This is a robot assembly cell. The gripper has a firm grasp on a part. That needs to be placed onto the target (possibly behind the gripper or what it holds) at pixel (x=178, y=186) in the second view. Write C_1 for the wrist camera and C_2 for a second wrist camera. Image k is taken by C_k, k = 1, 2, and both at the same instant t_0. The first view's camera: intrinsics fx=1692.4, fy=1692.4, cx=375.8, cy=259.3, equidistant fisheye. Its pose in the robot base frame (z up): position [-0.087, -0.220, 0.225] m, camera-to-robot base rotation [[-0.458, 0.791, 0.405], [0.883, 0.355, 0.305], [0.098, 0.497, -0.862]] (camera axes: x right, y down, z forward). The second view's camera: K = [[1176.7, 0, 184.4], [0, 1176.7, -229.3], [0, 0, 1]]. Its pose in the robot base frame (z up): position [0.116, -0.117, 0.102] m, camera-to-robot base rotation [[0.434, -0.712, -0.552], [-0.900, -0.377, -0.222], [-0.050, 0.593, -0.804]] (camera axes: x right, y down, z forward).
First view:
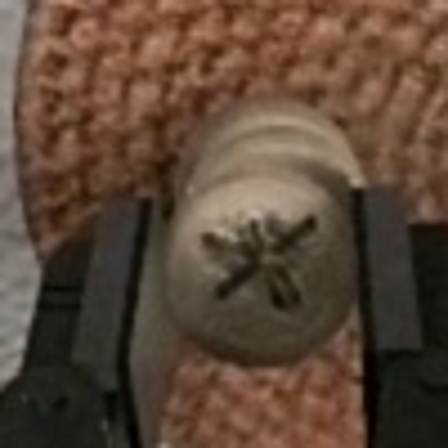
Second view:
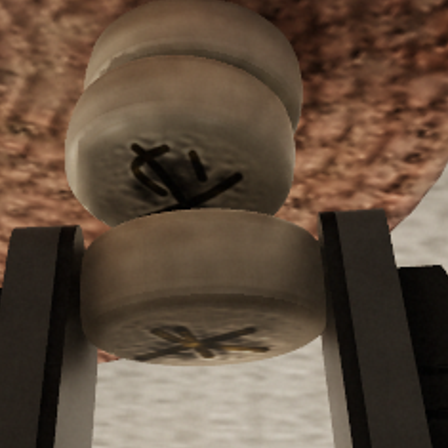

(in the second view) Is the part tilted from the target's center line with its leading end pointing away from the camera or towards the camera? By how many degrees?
13° towards

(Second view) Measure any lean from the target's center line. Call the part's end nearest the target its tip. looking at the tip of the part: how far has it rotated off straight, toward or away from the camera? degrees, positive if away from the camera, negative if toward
-13°

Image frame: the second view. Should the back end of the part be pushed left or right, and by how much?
Left, 5°

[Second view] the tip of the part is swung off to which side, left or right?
left

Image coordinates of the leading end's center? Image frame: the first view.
(259, 258)

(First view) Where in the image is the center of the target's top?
(279, 234)

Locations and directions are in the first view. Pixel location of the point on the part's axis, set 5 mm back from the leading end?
(258, 269)

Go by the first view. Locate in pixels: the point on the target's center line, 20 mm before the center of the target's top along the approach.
(287, 311)

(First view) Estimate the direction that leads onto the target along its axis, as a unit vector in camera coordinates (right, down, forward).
[-0.10, -0.50, 0.86]

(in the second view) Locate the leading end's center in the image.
(202, 248)

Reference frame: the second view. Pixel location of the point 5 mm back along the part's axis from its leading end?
(203, 296)

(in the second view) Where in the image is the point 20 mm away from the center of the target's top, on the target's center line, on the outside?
(166, 364)

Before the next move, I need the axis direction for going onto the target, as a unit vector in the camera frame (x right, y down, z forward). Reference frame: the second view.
[0.05, -0.59, 0.80]

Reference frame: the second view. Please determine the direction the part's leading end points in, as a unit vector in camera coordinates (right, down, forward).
[-0.02, -0.76, 0.65]

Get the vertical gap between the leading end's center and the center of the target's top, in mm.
7.1

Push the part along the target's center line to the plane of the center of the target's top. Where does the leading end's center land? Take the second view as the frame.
(204, 189)

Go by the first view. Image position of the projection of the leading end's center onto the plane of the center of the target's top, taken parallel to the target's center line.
(257, 232)

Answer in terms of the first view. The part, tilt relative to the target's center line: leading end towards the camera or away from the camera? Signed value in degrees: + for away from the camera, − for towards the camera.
13

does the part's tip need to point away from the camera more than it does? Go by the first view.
no
